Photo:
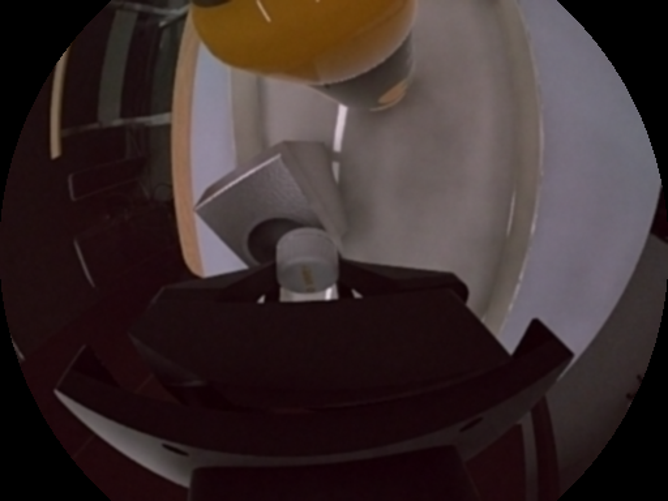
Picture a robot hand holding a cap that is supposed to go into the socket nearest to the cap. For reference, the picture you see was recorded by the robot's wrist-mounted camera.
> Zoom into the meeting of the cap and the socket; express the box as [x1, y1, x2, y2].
[220, 110, 420, 310]
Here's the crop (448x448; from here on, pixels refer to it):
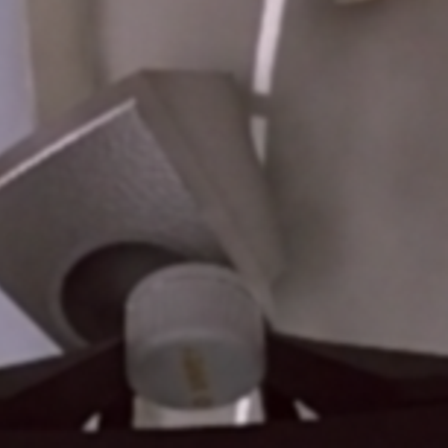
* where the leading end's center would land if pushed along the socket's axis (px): [192, 301]
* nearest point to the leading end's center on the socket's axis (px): [134, 313]
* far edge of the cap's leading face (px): [191, 350]
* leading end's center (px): [193, 310]
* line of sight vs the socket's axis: 41°
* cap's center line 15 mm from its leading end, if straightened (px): [196, 357]
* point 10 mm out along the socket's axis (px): [133, 333]
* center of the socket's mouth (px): [135, 304]
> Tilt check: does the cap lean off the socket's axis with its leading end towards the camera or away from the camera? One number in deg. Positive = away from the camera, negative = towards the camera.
-7
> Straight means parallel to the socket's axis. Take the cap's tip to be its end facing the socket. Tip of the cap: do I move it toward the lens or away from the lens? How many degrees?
Away from the lens, 7°
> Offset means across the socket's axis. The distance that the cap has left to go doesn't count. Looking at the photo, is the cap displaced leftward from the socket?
No
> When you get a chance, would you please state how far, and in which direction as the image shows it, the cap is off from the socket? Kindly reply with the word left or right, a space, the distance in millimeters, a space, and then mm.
right 14 mm
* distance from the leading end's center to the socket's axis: 14 mm
